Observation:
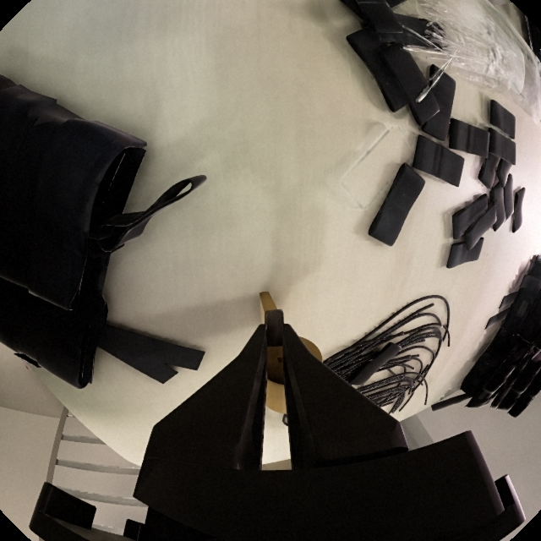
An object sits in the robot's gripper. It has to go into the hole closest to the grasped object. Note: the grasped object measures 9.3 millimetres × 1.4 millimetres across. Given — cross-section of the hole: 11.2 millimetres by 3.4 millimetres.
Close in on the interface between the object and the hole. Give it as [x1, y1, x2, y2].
[220, 290, 320, 390]
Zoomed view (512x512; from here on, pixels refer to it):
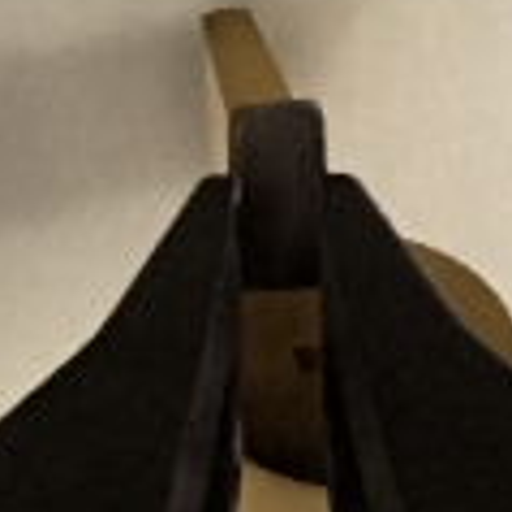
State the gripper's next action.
Tilt the object's tail end 7° nearer to the camera, pivoting on its leading end. Roll it 12° anticlockwise, as seen from its tail end. Shift the object 7.0 mm to the right and 1.7 mm nearer to the camera. Then guide it straight in.
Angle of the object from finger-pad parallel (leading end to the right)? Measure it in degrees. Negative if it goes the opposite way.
+1
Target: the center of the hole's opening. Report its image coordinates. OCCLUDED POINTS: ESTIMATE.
(353, 349)
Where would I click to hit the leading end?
(280, 285)
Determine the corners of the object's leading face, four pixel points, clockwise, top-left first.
(231, 283), (328, 278), (329, 288), (231, 292)
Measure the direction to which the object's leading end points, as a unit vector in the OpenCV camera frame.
[0.04, 0.92, 0.38]
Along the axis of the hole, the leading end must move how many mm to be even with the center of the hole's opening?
7.5 mm
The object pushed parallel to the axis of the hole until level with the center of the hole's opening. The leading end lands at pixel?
(281, 336)
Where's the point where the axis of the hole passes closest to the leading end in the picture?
(354, 298)
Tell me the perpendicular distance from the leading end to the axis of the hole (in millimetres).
7.2 mm
